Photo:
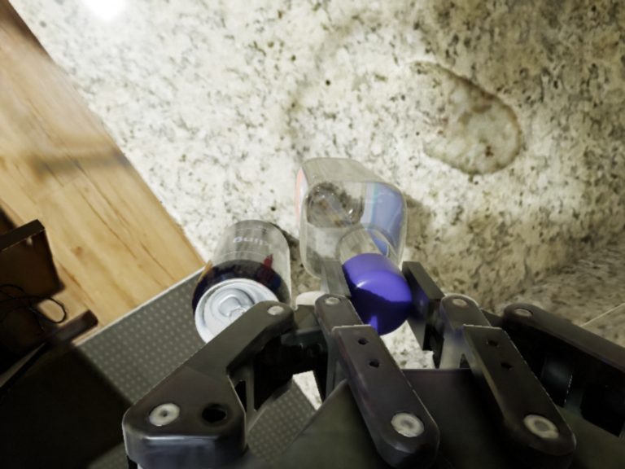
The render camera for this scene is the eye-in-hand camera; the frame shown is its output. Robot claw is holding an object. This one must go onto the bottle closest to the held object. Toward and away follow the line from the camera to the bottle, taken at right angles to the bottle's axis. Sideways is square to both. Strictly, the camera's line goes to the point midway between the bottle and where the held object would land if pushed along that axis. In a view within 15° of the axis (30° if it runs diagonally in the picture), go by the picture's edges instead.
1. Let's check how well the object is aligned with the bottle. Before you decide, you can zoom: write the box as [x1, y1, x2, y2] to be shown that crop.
[320, 220, 450, 350]
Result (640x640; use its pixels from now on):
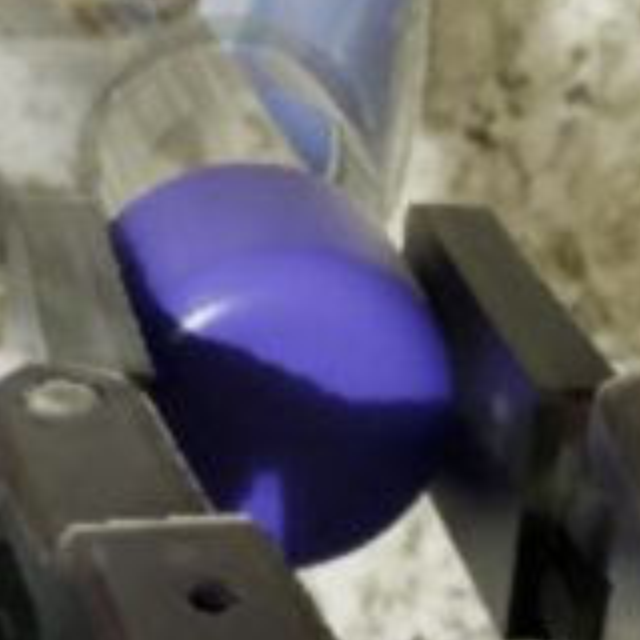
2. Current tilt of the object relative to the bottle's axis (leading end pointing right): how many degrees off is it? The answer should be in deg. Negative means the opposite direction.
+2
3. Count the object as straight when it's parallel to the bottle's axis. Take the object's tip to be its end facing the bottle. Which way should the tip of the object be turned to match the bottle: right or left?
Left
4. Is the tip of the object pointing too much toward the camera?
Yes
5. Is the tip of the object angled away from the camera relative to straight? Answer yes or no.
no
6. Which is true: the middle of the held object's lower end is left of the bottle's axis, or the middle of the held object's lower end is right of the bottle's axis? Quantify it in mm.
Left, 5.8 mm
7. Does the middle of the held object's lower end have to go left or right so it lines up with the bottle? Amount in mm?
Right, 5.8 mm
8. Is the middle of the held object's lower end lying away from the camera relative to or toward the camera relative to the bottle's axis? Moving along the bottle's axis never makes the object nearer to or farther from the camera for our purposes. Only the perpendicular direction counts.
Away
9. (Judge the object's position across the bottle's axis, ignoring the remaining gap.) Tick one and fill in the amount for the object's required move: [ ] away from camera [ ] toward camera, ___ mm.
Toward camera, 2.7 mm
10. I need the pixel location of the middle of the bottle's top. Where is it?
(252, 216)
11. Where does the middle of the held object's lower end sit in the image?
(235, 318)
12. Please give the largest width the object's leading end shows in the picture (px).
346 px
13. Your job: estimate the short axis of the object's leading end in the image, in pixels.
299 px
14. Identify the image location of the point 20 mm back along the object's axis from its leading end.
(284, 437)
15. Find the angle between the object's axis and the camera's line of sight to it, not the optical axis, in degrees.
31°
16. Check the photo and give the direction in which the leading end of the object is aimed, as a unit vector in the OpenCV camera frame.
[-0.07, -0.36, 0.93]
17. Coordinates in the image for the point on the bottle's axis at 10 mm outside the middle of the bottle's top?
(276, 257)
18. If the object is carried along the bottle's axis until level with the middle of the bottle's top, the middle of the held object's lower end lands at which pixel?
(210, 266)
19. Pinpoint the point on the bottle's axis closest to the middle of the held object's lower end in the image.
(280, 265)
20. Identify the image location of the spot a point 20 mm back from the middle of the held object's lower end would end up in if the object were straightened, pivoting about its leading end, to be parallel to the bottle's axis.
(287, 423)
